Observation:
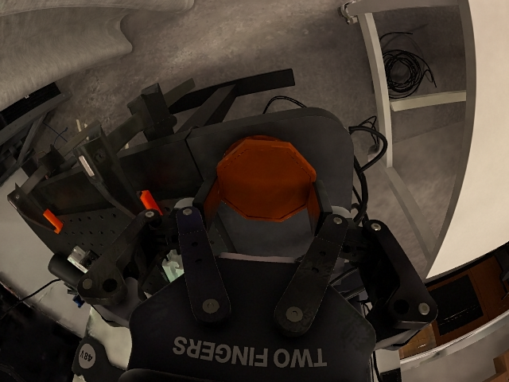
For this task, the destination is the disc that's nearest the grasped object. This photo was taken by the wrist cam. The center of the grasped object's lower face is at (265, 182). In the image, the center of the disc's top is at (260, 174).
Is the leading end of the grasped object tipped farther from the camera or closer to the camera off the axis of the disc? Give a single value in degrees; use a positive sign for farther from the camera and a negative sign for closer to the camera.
0
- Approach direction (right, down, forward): [0.08, -0.63, 0.77]
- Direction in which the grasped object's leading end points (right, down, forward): [0.09, -0.63, 0.77]
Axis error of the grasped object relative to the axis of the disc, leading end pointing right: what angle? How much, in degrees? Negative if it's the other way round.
+1
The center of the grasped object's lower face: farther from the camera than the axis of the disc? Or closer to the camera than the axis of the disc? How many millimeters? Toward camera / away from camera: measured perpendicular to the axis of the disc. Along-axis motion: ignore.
12.0 mm closer
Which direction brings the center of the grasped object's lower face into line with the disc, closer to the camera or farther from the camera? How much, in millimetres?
12.0 mm farther
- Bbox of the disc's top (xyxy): [220, 137, 301, 205]
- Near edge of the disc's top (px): (263, 137)
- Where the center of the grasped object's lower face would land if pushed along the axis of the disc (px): (266, 162)
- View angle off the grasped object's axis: 37°
